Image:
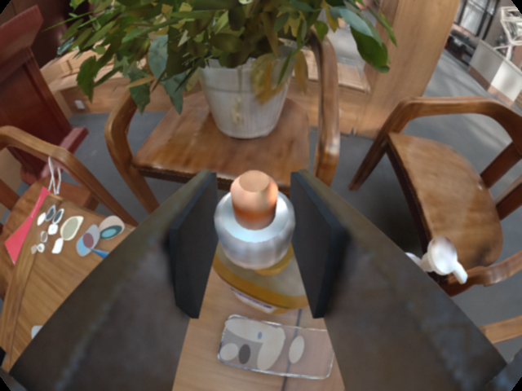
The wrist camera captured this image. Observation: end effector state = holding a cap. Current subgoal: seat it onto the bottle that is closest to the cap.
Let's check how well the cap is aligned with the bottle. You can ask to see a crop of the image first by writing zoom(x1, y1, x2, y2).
zoom(200, 170, 340, 310)
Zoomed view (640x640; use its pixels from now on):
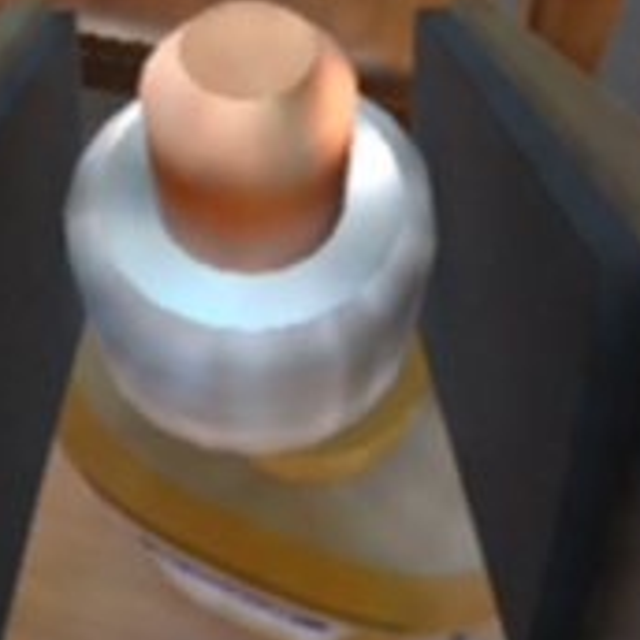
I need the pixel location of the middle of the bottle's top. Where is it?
[318, 344]
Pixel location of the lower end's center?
[253, 303]
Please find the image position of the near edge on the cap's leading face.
[241, 454]
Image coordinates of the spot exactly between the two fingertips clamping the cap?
[250, 150]
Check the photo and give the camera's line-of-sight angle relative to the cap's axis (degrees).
28
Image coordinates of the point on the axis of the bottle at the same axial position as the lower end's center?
[325, 295]
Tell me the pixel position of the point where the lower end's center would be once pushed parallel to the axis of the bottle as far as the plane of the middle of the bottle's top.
[254, 351]
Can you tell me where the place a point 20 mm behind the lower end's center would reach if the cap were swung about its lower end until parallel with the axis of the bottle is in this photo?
[250, 210]
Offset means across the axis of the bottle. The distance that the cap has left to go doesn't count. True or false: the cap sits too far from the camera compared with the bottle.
False
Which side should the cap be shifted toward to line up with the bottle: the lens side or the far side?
the far side
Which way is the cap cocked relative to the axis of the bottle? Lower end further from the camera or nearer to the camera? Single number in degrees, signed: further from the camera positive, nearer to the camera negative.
-7
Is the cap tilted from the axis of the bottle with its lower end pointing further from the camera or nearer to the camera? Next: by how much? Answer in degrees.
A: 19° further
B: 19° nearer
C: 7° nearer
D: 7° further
C
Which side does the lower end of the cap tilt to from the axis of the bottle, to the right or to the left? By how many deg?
1° right
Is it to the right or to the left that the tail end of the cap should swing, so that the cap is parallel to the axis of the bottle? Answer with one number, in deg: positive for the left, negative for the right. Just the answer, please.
-1
